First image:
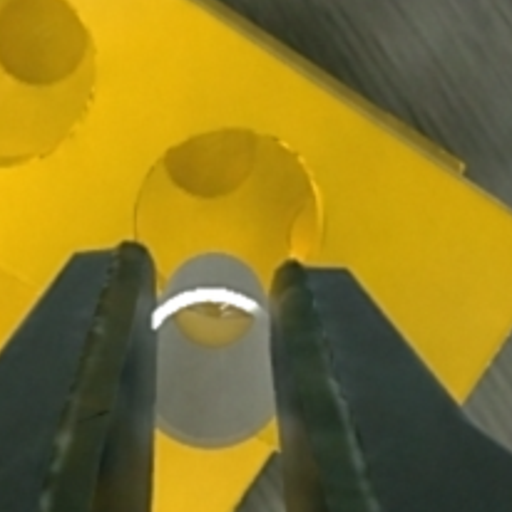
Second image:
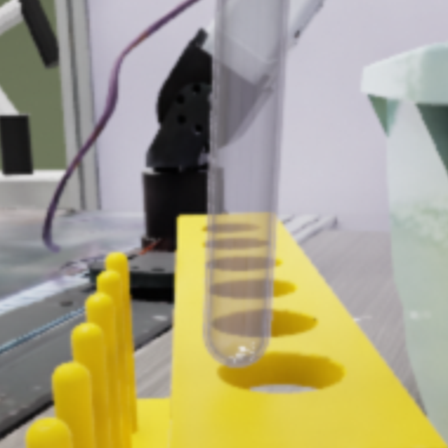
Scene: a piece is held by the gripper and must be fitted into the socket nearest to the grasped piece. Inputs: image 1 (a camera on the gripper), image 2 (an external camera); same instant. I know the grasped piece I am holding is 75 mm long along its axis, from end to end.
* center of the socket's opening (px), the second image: (281, 370)
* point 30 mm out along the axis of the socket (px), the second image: (279, 199)
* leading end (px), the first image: (214, 300)

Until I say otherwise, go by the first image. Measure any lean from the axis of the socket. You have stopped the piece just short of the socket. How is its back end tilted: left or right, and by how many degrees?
Left, 2°
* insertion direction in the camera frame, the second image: [0.04, 0.97, 0.25]
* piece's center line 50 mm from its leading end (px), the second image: (249, 64)

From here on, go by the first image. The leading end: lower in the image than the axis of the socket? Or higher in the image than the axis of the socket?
lower

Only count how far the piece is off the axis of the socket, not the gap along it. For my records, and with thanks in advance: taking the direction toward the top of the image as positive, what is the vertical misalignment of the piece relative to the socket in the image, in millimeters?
-8.6 mm

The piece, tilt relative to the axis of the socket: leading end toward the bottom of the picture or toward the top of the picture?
down

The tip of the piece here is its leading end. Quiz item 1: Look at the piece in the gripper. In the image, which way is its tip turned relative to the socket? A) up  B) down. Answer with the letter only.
B
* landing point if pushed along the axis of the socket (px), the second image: (235, 378)
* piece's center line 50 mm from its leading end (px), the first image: (212, 339)
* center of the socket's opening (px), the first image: (230, 222)
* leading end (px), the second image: (234, 366)
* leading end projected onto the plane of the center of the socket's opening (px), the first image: (213, 296)

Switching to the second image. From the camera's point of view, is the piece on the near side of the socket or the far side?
The near side.

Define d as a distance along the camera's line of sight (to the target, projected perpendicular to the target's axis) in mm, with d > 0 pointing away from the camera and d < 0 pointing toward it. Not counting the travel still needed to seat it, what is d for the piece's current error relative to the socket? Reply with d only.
-3.9
